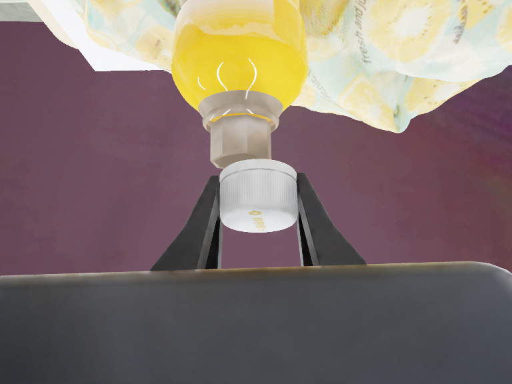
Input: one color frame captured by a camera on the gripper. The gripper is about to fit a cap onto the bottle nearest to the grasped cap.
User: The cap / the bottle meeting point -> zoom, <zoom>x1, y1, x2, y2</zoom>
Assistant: <zoom>170, 110, 360, 300</zoom>
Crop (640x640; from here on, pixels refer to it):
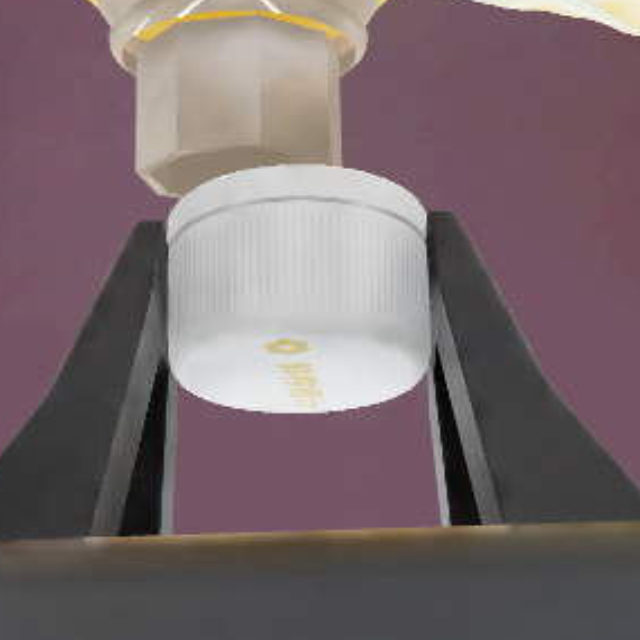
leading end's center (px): [297, 225]

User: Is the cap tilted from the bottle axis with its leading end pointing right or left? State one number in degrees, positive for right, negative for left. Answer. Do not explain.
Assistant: +1

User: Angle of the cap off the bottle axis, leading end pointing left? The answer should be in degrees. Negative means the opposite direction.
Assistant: -1
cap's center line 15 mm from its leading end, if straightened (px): [300, 348]
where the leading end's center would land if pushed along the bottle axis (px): [296, 167]
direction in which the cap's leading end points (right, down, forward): [-0.01, -0.92, 0.40]

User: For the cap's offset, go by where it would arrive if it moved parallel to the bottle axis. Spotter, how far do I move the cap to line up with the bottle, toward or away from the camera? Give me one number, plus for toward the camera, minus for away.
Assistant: -3.6 mm
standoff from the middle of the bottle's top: 7.3 mm

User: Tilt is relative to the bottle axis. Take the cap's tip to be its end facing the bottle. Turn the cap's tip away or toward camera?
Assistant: toward

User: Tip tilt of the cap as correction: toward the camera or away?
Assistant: As correction, the tip should be tilted 11° toward the camera.
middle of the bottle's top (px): [240, 176]
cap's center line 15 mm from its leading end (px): [299, 341]
